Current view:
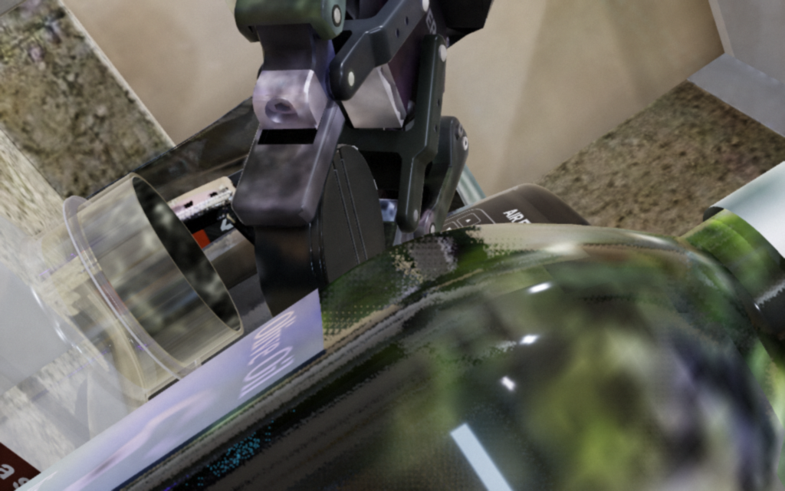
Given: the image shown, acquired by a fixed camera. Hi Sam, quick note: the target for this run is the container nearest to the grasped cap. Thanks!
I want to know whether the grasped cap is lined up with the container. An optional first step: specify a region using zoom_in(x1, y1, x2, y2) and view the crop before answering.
zoom_in(50, 60, 400, 410)
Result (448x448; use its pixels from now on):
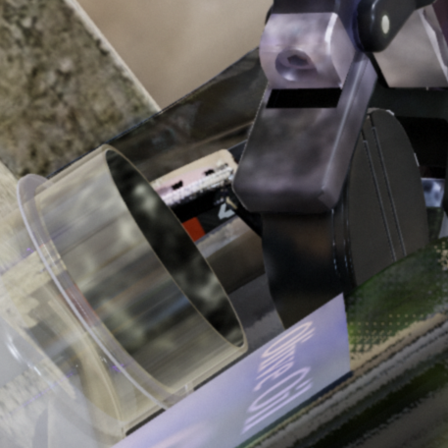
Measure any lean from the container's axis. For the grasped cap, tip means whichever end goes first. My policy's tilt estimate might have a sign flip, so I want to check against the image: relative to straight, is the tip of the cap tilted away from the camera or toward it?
The tip is tilted away from the camera.
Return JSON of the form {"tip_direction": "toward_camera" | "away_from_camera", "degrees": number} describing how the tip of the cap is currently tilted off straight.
{"tip_direction": "away_from_camera", "degrees": 23}
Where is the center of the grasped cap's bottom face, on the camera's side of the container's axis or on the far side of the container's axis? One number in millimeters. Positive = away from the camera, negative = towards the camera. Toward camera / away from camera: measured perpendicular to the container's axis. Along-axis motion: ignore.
+31
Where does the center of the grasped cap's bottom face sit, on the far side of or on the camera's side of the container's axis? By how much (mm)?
far side, 31 mm
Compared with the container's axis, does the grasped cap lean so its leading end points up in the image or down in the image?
up
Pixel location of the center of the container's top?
x=177, y=248
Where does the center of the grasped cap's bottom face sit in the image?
x=311, y=236
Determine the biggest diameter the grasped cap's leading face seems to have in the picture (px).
243 px
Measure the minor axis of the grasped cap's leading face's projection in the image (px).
94 px
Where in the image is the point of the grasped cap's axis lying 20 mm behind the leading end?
x=393, y=230
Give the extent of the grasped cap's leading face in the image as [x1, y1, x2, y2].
[259, 115, 355, 358]
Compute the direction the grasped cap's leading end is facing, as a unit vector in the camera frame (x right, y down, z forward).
[-0.95, 0.07, 0.29]
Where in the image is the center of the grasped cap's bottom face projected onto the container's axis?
x=267, y=188
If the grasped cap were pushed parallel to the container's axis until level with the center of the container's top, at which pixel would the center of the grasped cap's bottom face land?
x=231, y=289
